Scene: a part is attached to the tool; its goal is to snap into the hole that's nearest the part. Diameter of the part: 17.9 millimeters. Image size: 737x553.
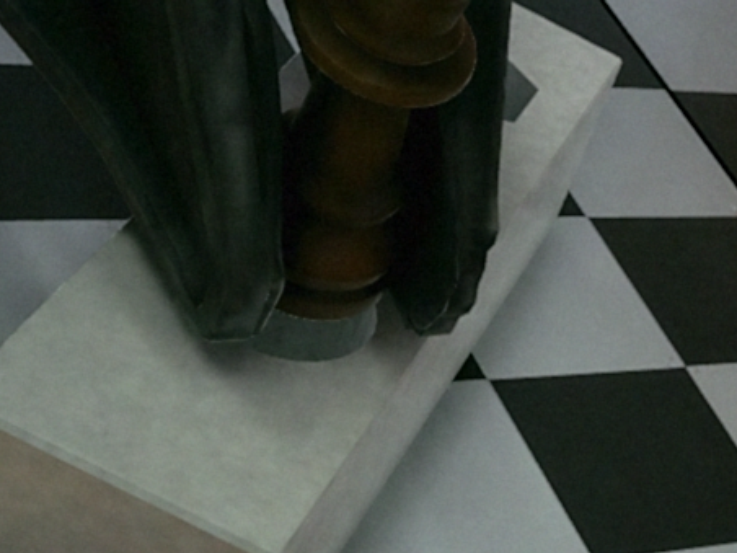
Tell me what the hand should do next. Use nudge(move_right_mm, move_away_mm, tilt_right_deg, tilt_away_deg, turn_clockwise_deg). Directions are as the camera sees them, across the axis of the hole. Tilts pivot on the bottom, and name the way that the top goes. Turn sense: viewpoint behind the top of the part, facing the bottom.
nudge(-0.9, 0.1, -2, 9, 0)
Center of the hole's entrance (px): (283, 295)
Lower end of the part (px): (303, 258)
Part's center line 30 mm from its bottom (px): (385, 32)
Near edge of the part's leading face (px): (284, 319)
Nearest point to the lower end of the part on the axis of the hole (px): (295, 254)
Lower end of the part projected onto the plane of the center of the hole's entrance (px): (291, 299)
